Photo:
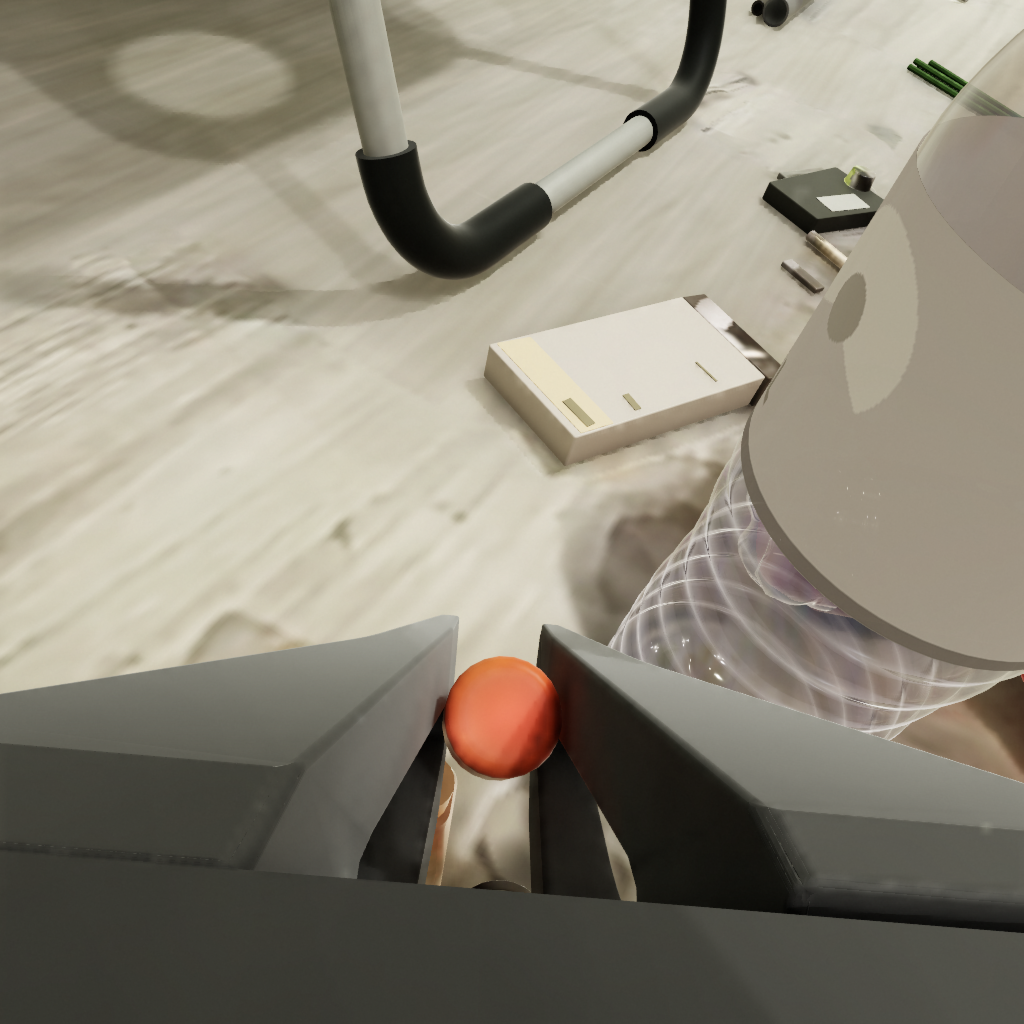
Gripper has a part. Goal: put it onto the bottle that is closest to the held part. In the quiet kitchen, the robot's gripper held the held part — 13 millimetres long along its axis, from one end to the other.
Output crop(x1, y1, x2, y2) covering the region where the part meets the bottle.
crop(350, 520, 760, 930)
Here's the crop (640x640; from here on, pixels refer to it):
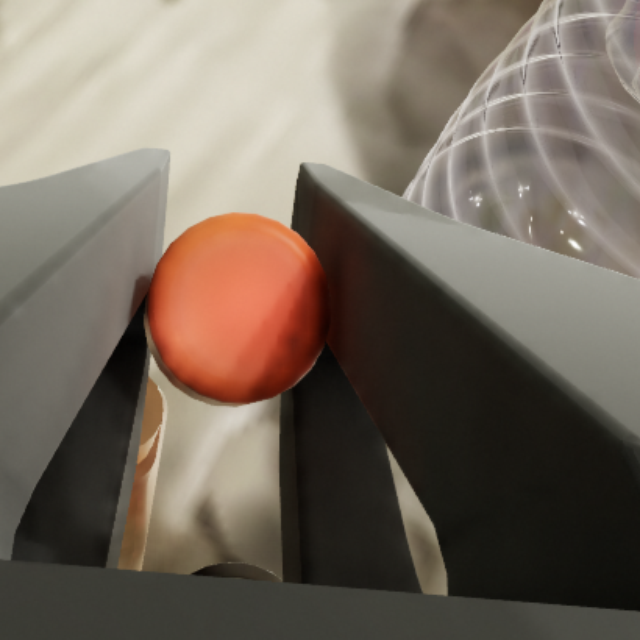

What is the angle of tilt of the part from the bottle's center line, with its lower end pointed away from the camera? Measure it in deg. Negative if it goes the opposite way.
18

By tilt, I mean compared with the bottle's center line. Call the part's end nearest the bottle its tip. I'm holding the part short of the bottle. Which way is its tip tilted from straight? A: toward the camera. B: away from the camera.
B

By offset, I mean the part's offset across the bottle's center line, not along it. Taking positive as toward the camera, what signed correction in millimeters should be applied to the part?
-6 mm

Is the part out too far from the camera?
No

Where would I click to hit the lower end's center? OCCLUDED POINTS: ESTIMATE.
[228, 317]

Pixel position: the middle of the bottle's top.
[122, 408]

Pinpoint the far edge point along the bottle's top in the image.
[136, 369]

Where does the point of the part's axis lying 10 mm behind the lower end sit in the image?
[237, 307]

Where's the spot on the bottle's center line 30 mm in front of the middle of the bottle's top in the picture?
[149, 312]

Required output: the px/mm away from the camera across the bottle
9.0

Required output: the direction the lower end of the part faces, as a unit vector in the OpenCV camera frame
[-0.08, 0.34, 0.94]

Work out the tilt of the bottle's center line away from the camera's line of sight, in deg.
17°

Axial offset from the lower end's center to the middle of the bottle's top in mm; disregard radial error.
50 mm

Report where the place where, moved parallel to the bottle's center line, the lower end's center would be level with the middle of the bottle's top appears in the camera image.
[156, 480]

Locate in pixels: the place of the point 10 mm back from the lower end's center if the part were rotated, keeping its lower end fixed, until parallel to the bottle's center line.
[251, 264]
